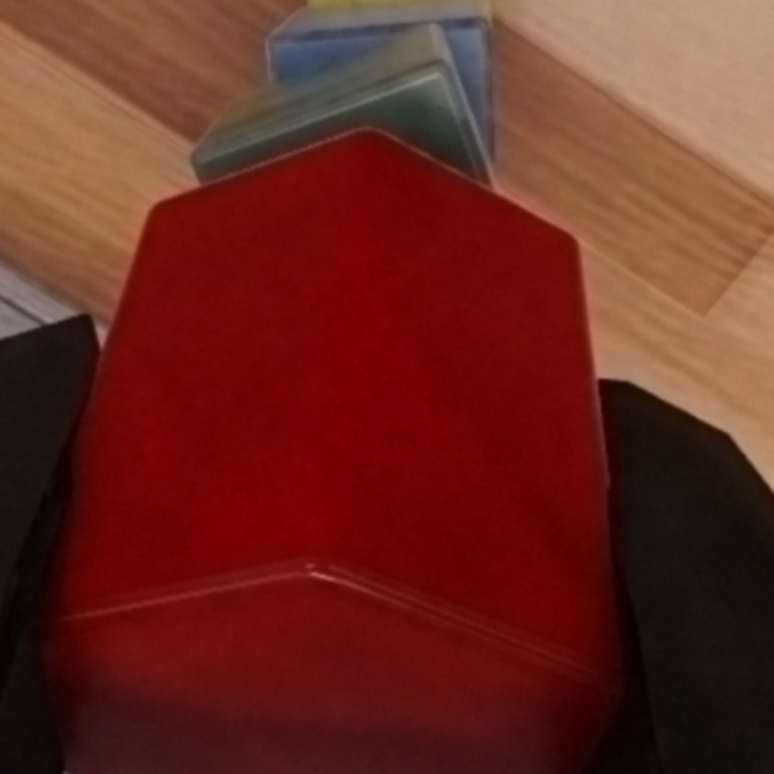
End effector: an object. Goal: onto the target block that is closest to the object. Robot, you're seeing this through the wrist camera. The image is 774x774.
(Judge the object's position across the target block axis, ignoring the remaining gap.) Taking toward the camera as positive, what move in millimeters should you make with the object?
2 mm
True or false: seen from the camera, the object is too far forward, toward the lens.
False
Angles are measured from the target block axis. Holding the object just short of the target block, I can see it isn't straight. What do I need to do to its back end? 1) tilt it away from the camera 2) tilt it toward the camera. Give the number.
2
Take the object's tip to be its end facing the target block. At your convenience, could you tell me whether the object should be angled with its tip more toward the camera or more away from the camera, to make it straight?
Away
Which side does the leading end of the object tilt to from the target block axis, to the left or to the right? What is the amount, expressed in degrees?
0 degrees
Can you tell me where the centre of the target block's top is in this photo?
(361, 230)
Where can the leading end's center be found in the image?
(356, 301)
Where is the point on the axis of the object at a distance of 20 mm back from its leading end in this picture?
(346, 487)
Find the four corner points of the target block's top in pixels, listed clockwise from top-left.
(183, 154), (448, 56), (537, 305), (283, 388)
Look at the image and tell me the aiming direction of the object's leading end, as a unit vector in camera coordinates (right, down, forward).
[0.08, -0.65, 0.76]
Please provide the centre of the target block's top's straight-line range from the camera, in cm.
11.4 cm
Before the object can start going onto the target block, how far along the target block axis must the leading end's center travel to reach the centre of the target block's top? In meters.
0.016 m
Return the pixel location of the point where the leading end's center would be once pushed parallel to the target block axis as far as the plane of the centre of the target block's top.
(359, 245)
